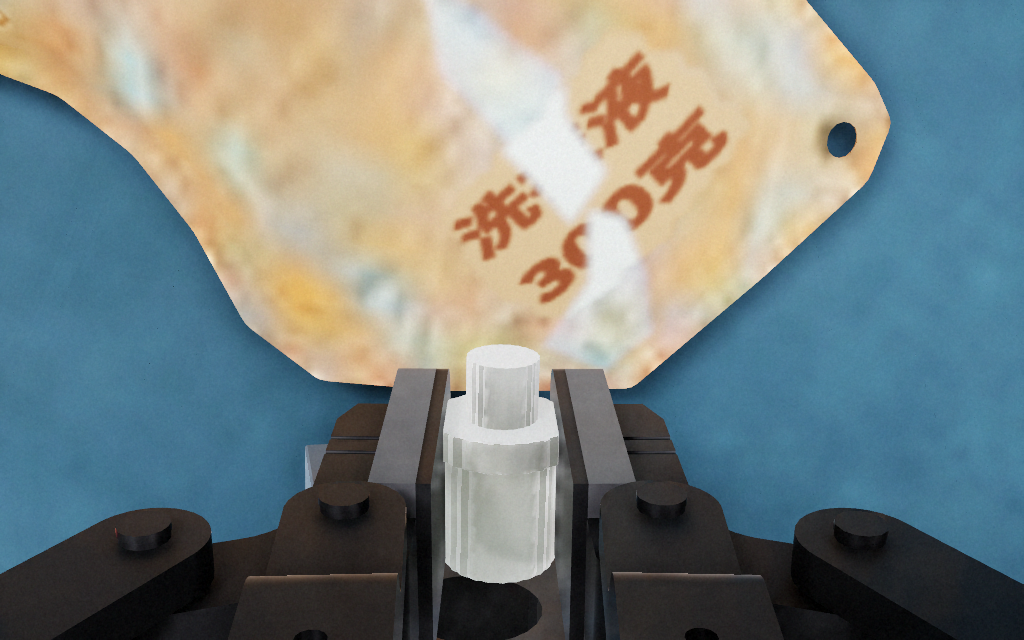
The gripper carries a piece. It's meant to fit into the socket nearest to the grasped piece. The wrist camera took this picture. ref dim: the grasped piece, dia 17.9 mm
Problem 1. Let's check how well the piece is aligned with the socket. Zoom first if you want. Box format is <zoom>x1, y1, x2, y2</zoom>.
<zoom>340, 190, 790, 640</zoom>
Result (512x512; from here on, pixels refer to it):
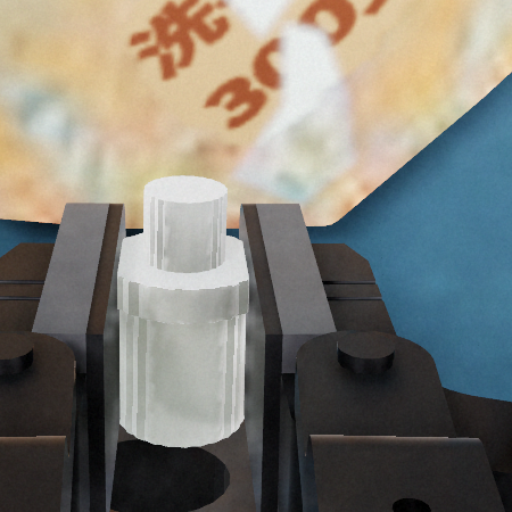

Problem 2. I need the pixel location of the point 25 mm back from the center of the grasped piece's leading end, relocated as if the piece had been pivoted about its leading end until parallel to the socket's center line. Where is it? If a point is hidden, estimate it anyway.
(187, 210)

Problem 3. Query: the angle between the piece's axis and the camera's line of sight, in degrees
61°

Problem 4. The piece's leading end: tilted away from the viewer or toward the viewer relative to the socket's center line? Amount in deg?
Away, 2°

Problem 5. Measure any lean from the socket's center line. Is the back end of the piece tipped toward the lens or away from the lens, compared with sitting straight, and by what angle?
Toward the lens, 2°

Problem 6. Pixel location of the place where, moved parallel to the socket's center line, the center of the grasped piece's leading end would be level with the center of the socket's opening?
(177, 497)

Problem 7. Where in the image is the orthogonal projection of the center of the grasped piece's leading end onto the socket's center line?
(154, 398)

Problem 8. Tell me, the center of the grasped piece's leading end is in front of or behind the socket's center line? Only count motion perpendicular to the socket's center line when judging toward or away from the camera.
In front

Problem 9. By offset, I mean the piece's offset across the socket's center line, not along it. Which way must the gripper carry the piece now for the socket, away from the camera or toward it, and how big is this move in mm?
Away from the camera, 5.1 mm.

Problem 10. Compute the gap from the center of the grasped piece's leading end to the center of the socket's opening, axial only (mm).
10.1 mm

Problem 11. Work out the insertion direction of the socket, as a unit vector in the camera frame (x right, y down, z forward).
[-0.03, 0.97, 0.26]

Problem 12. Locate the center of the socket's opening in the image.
(152, 475)

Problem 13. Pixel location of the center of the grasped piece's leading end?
(180, 418)
